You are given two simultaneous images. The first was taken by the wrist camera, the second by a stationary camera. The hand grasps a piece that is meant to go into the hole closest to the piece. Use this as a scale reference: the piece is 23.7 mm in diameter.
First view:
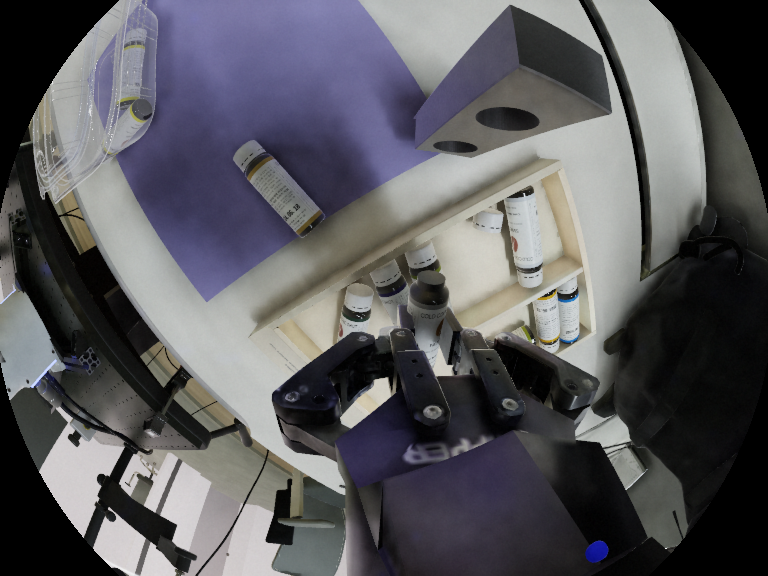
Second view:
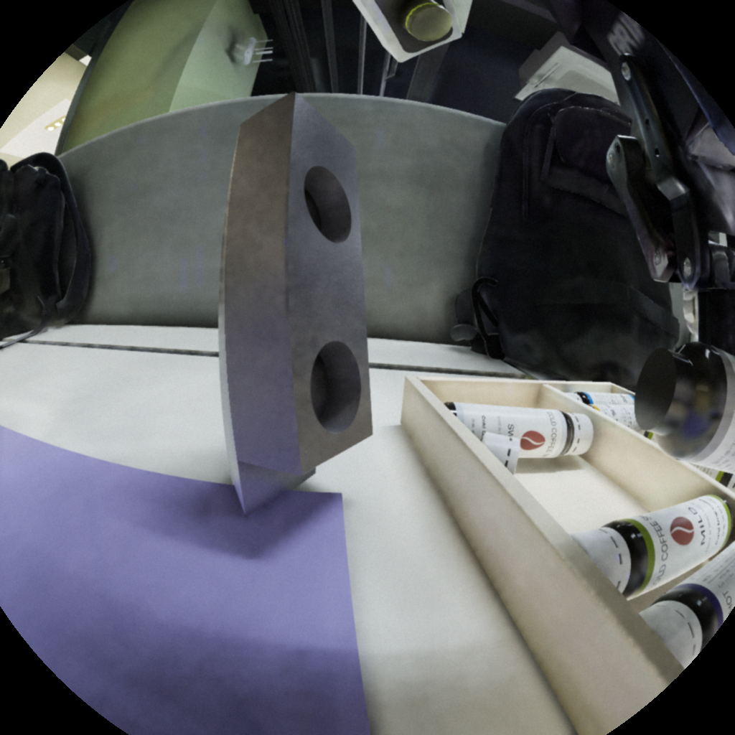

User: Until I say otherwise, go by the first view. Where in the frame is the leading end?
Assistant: (431, 277)

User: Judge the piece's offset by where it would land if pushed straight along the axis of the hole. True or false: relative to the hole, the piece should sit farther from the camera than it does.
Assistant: True

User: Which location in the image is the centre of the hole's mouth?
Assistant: (455, 147)

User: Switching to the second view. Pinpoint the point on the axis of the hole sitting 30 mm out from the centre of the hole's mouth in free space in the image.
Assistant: (452, 385)

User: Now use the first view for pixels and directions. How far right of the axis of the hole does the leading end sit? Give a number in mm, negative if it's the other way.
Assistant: -8.4

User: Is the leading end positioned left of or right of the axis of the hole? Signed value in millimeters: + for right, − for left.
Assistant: -8.4

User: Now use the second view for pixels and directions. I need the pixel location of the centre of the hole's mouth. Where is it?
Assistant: (338, 387)

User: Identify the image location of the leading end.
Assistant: (653, 388)

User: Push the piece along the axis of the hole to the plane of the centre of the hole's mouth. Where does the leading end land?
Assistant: (320, 395)

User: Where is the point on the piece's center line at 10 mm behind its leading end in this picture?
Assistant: (687, 400)

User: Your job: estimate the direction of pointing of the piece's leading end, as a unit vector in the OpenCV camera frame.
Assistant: [-0.89, -0.24, 0.38]

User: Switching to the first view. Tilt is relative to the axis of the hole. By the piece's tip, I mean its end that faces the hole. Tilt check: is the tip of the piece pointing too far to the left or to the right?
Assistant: right

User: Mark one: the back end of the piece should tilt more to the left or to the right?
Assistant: right

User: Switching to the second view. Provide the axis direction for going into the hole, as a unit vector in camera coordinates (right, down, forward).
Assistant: [-0.89, 0.04, 0.45]

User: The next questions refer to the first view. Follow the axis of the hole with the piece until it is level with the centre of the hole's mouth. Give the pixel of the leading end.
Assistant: (440, 145)

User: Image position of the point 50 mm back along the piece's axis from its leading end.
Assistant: (421, 342)

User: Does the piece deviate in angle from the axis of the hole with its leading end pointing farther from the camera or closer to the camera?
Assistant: Closer

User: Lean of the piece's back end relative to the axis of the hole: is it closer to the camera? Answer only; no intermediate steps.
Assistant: No
